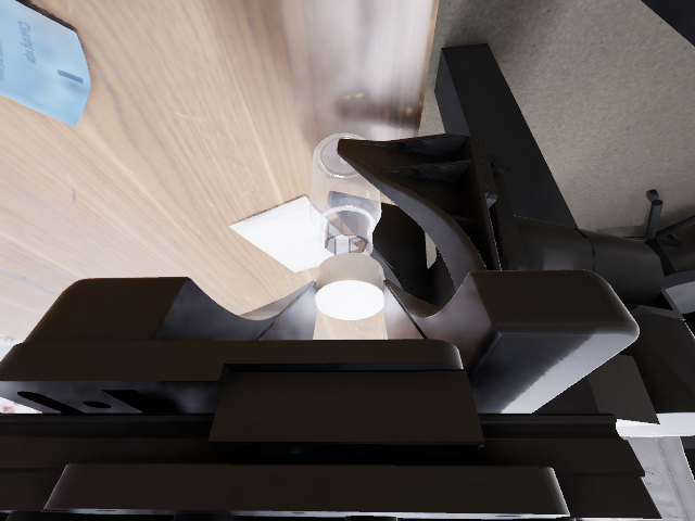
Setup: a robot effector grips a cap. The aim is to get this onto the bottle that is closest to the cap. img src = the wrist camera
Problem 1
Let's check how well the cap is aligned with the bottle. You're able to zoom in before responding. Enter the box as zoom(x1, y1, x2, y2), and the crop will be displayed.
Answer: zoom(310, 200, 450, 340)
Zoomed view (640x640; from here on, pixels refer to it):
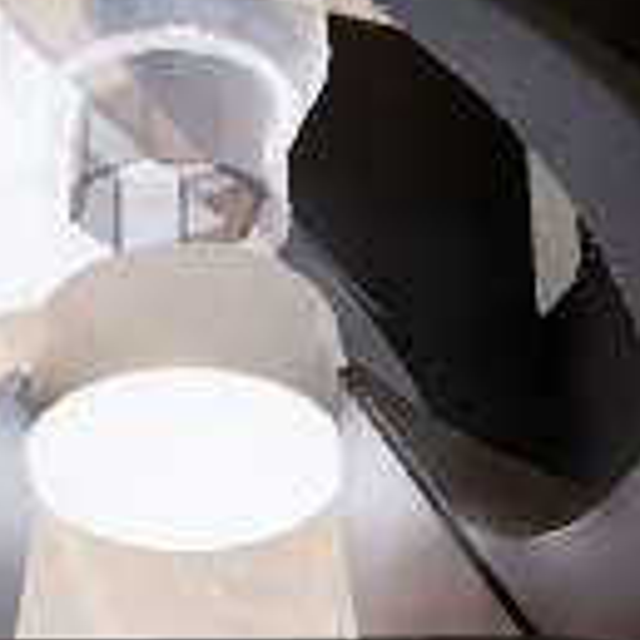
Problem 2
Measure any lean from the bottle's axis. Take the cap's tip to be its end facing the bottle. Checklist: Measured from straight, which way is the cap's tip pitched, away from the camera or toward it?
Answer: The tip is pitched 11° away from the camera.
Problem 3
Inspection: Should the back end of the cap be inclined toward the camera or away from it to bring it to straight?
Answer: The back end should be inclined 11° away from the camera.
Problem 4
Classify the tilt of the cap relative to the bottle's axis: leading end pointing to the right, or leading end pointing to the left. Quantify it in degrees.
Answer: 1° right
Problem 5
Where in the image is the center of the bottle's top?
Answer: [166, 210]
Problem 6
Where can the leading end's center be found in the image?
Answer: [185, 344]
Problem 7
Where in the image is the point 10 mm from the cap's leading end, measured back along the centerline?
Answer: [185, 411]
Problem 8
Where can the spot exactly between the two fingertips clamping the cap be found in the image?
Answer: [175, 394]
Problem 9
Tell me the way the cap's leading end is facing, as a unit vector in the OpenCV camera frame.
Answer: [0.01, -0.75, 0.66]
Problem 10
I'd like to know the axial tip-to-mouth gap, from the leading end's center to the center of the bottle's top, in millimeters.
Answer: 21.2
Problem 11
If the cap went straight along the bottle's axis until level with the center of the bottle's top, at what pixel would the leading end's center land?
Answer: [183, 198]
